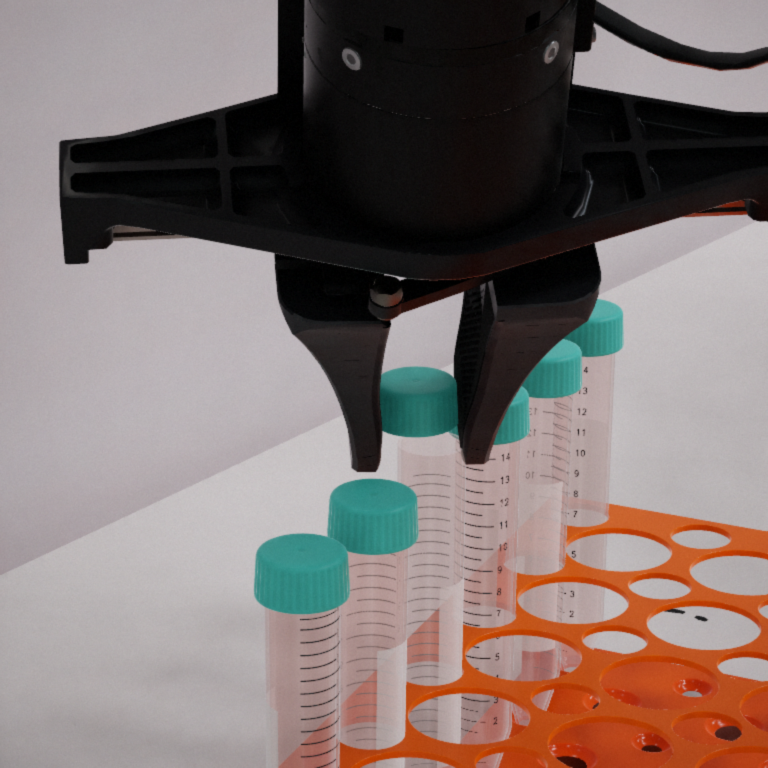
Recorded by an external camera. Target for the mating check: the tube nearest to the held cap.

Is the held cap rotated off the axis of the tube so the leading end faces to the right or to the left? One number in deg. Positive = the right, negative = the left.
0.6
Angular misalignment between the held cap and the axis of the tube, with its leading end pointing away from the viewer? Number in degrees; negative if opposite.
2.2
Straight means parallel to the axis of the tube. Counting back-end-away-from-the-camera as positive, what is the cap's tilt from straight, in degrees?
-2.2 degrees
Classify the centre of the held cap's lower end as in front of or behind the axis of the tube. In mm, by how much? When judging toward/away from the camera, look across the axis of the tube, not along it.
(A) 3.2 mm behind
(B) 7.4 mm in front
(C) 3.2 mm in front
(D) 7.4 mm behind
D
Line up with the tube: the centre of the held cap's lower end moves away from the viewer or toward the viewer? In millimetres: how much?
toward, 7.4 mm
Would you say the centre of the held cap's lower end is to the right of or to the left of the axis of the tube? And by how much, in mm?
left, 4.0 mm
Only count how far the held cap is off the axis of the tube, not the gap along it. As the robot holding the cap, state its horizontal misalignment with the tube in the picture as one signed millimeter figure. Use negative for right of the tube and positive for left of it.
+4.0 mm
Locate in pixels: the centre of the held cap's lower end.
(415, 420)
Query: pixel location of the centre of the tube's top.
(431, 443)
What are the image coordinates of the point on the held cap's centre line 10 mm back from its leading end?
(415, 382)
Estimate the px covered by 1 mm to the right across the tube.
4.1
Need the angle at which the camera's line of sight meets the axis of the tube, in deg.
68.3°
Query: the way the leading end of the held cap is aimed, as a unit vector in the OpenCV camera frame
[0.00, 0.92, 0.38]
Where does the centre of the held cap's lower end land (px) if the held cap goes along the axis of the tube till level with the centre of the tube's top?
(415, 431)
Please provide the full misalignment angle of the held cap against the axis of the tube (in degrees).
2.3°
